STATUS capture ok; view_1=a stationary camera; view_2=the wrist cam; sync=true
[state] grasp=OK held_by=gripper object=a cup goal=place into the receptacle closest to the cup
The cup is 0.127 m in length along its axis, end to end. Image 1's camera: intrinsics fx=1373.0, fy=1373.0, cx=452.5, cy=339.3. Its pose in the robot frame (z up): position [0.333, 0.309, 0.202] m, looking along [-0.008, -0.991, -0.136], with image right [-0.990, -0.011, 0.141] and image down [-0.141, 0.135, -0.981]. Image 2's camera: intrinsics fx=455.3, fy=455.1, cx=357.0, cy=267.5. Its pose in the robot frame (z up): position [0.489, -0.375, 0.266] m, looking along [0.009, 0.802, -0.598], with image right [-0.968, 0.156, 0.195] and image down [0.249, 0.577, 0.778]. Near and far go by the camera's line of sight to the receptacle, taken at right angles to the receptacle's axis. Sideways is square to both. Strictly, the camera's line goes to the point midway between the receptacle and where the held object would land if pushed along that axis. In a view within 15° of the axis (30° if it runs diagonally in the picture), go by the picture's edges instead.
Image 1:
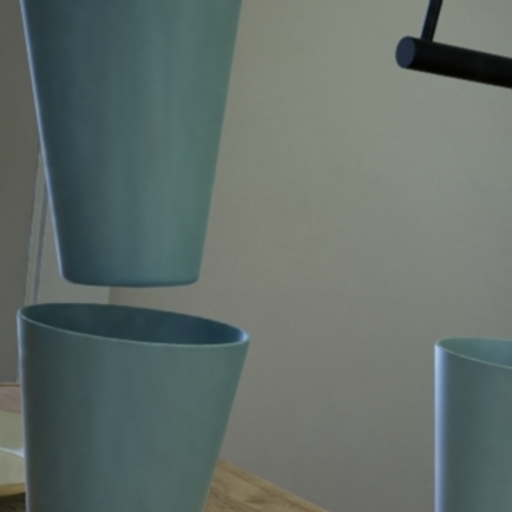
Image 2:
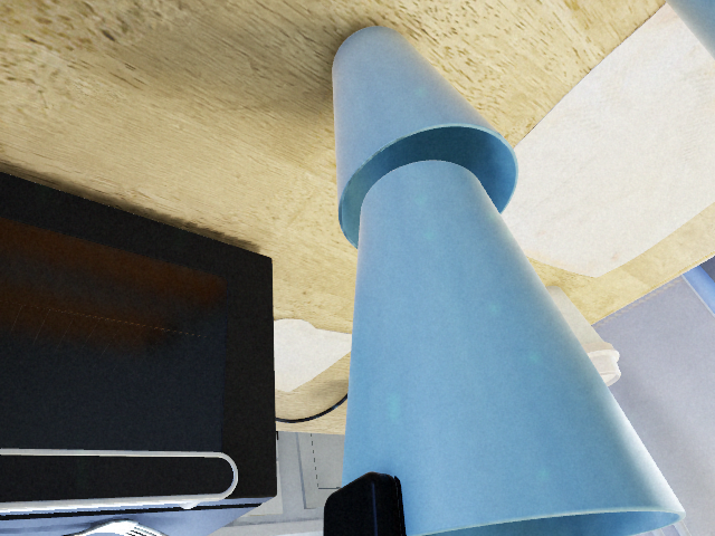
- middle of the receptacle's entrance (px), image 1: x=136, y=323
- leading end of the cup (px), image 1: x=130, y=282
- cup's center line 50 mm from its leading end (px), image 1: x=131, y=154
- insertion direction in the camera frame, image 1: [-0.14, 0.98, 0.14]
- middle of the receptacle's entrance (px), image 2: x=429, y=203
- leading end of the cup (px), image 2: x=420, y=206
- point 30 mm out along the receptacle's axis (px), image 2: x=448, y=250
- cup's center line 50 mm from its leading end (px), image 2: x=443, y=302
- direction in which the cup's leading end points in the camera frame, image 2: [-0.09, -0.79, 0.61]
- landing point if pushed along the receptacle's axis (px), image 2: x=412, y=185
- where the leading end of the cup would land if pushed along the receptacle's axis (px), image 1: x=126, y=315

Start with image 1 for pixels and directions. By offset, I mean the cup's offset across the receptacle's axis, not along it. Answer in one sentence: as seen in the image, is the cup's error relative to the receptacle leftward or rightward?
Its error is leftward.

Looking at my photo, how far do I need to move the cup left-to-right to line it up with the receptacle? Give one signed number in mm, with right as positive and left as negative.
+3.9 mm

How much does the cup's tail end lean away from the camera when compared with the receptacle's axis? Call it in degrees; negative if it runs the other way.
2

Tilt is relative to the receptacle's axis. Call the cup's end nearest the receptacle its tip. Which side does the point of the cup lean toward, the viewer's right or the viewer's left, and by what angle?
The viewer's right, 6°

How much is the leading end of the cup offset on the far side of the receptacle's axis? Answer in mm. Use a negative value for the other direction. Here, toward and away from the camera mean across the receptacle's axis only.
15.7
